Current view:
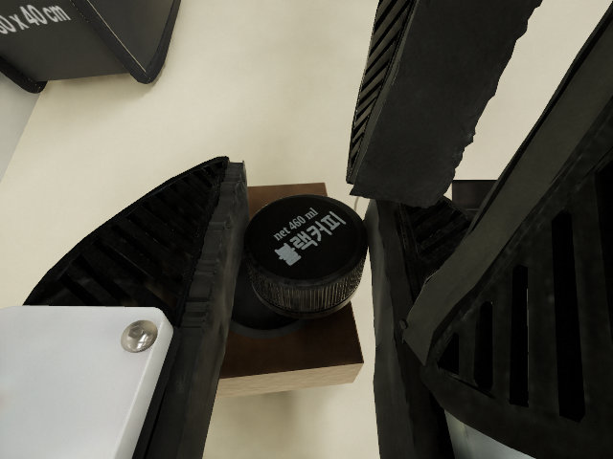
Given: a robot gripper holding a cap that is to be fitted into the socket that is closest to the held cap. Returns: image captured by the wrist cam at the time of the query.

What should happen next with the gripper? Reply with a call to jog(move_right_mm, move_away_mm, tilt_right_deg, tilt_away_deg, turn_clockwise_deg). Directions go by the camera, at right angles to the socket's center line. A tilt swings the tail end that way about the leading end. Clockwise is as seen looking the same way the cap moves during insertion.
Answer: jog(-13.4, 1.3, 1, -4, 0)
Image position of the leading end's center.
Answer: [306, 269]
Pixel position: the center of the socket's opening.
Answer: [269, 277]
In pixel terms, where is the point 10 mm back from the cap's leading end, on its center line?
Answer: [306, 251]
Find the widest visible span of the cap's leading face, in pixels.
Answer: 111
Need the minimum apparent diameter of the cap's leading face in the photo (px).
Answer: 90
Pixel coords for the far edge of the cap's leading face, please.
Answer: [303, 228]
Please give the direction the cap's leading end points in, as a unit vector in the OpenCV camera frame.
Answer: [-0.01, 0.68, 0.73]
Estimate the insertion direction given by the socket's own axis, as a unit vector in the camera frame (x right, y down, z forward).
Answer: [-0.03, 0.62, 0.78]
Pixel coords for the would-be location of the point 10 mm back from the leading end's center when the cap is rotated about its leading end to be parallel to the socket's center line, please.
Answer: [307, 253]
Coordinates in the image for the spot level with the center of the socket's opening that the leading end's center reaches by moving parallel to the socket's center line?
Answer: [305, 279]
